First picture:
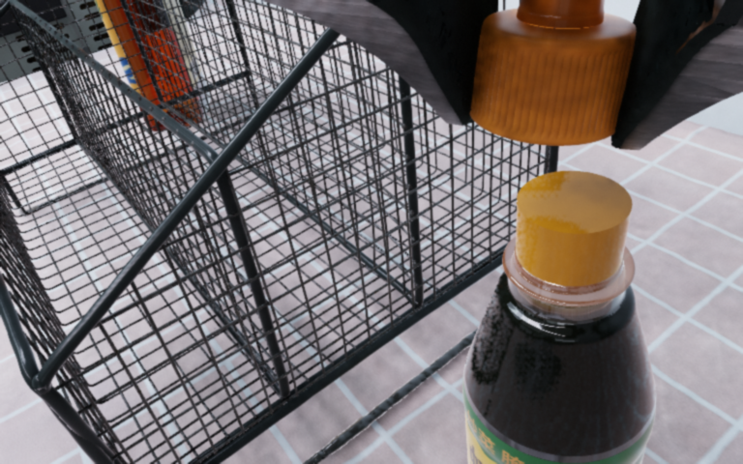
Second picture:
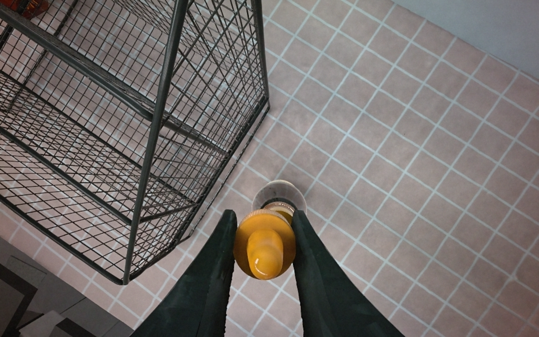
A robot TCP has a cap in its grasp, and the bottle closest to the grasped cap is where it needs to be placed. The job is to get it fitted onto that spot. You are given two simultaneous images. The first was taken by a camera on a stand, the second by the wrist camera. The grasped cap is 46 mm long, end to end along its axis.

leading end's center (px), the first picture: (542, 116)
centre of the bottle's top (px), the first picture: (572, 200)
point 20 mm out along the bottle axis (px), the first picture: (579, 122)
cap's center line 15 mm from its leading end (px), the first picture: (554, 46)
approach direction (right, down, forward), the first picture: [0.14, 0.79, 0.60]
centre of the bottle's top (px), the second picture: (278, 229)
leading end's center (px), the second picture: (264, 237)
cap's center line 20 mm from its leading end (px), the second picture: (264, 246)
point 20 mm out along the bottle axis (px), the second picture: (278, 240)
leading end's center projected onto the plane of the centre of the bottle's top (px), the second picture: (266, 227)
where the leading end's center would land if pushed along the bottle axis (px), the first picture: (538, 193)
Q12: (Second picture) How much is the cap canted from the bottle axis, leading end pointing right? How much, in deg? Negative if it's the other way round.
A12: -4
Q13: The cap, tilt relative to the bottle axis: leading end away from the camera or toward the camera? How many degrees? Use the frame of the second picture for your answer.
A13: 7 degrees away
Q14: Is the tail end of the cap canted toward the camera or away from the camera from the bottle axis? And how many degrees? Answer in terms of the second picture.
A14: 7 degrees toward
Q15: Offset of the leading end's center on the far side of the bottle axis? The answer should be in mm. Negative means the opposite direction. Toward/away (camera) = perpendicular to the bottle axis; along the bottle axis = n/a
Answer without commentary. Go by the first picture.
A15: 2
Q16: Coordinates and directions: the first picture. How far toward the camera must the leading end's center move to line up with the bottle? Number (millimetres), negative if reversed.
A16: 2
